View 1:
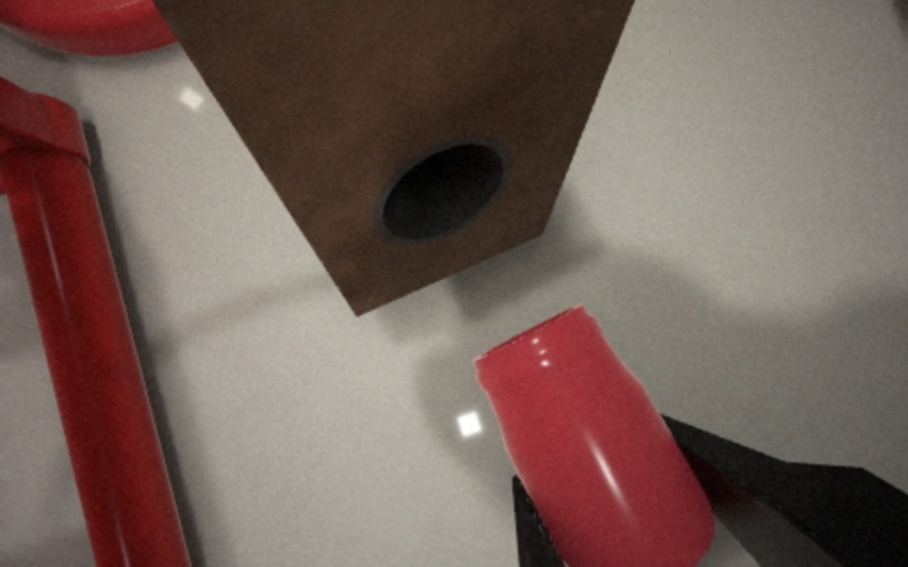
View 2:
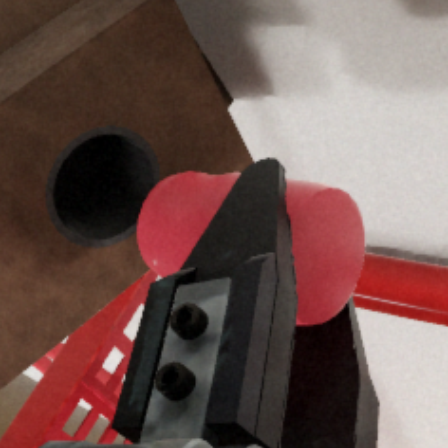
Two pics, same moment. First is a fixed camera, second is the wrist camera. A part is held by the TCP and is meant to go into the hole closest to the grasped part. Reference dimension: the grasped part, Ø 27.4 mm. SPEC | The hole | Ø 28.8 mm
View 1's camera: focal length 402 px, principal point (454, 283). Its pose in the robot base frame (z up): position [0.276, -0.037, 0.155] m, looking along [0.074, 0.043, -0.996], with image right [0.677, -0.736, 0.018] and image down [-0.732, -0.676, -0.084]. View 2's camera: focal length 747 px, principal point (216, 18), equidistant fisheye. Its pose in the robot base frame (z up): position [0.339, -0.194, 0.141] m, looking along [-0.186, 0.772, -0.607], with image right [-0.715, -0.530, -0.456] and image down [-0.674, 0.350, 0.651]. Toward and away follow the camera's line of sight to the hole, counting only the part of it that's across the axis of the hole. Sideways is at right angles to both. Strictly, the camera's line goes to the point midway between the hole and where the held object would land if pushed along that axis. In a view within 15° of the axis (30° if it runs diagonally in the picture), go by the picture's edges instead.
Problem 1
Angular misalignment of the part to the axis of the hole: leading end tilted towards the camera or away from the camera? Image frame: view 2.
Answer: towards

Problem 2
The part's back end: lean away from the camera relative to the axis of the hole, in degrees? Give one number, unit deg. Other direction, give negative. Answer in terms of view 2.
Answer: +3

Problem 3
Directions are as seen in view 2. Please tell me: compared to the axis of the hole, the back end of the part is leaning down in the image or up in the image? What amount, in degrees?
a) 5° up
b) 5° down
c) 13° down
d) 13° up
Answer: d

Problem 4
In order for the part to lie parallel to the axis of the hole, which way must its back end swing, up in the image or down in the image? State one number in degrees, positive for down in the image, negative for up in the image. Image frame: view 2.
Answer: +13

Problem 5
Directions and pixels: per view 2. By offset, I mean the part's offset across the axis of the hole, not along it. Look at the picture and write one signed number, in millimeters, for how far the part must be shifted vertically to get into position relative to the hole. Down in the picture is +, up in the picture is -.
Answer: +1.9 mm
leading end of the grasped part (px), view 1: (526, 332)
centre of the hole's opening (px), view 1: (445, 197)
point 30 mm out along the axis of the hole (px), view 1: (513, 312)
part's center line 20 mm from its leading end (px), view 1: (579, 429)
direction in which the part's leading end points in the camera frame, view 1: [-0.46, -0.87, 0.15]
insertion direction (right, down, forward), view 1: [-0.44, -0.82, 0.37]
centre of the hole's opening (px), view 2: (105, 188)
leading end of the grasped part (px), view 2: (178, 225)
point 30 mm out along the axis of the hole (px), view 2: (164, 227)
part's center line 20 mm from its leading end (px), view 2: (244, 240)
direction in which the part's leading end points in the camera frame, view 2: [-0.70, 0.05, 0.71]
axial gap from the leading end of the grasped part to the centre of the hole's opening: 34.2 mm
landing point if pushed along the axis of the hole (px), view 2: (108, 182)
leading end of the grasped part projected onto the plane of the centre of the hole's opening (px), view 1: (448, 200)
